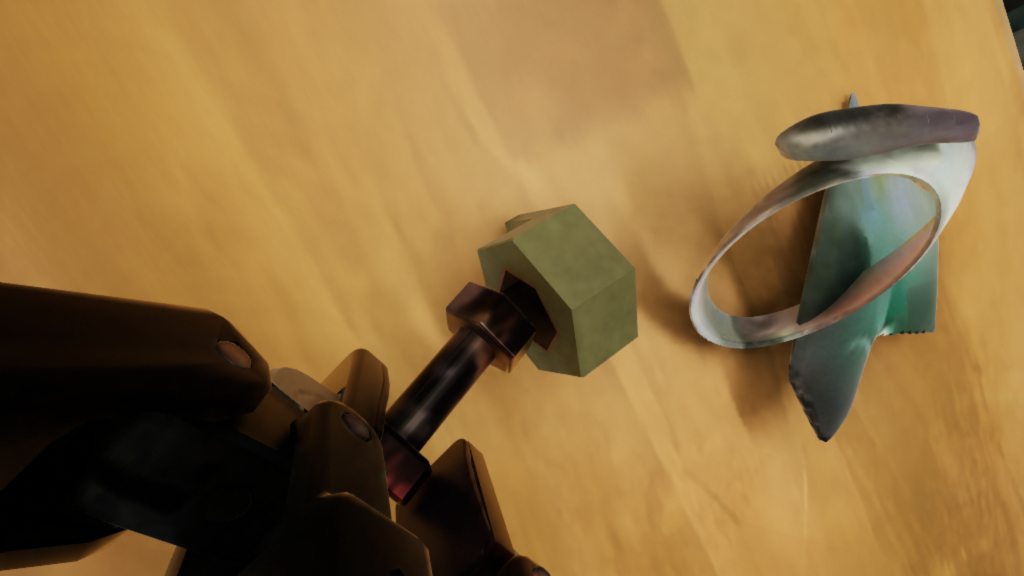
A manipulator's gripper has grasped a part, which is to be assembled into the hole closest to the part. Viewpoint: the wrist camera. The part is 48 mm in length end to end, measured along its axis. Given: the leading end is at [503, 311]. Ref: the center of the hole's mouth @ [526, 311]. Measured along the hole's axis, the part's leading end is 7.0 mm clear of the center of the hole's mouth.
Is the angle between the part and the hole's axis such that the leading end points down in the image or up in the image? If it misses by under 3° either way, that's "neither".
Up

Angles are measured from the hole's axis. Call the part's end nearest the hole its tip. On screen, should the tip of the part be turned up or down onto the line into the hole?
down

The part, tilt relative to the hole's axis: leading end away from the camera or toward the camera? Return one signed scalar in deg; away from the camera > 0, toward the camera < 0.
0

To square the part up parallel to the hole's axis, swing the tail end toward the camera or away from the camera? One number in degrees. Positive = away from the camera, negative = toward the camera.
0

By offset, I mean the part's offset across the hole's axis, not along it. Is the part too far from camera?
No

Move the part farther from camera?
Yes

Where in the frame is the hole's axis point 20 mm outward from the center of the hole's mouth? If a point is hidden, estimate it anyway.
[462, 351]

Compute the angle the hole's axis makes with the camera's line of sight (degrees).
66°

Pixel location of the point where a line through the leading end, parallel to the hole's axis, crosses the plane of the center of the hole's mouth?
[525, 297]
